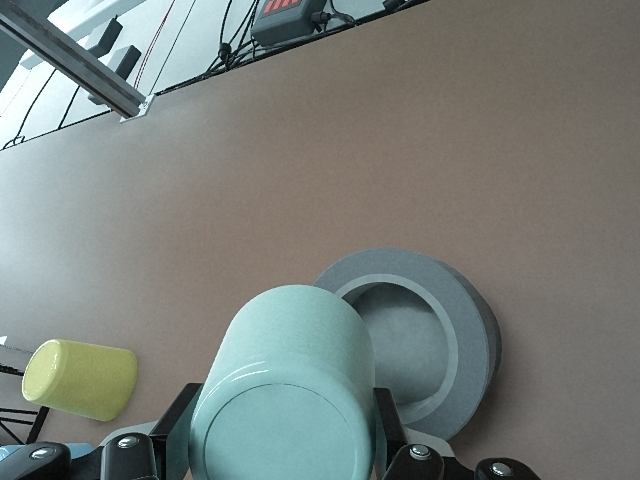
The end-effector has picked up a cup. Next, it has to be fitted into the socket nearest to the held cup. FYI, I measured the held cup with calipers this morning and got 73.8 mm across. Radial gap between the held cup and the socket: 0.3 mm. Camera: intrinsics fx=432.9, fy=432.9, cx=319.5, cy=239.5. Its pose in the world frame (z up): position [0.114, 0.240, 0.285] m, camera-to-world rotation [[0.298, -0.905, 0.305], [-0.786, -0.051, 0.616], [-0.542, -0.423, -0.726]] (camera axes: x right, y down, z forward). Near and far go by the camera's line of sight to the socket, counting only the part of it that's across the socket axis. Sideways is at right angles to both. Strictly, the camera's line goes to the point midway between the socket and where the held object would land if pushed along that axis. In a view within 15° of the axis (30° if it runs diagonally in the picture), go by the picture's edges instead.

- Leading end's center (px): [297, 359]
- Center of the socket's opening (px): [381, 347]
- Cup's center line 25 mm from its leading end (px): [293, 381]
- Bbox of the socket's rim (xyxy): [322, 281, 448, 416]
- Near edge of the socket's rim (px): [443, 326]
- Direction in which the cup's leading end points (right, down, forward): [0.02, -0.09, 1.00]
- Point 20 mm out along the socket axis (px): [369, 352]
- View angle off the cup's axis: 21 degrees
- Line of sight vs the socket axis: 20 degrees
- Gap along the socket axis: 52.6 mm
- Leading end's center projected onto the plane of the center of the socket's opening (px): [341, 345]
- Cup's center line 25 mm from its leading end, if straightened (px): [269, 368]
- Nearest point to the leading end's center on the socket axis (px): [344, 363]

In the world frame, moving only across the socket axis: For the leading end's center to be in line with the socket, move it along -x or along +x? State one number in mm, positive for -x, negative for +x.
-4.5

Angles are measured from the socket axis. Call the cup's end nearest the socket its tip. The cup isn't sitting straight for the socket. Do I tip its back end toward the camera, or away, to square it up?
Away

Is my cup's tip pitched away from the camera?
Yes.

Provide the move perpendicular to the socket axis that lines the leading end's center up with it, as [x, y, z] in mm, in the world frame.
[4.5, -23.9, -3.4]

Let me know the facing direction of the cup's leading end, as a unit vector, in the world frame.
[0.39, 0.60, -0.69]

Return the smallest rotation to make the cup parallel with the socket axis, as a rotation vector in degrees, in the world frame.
[-25, 8, -7]

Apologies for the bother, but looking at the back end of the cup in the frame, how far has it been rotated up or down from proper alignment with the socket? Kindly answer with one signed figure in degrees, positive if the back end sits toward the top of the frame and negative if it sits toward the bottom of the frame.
-19°

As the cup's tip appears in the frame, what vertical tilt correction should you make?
Tip tilted down

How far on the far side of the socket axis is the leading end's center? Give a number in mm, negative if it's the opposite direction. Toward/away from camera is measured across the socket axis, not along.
23.0

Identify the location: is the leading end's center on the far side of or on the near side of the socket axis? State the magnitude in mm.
Far side, 23.0 mm
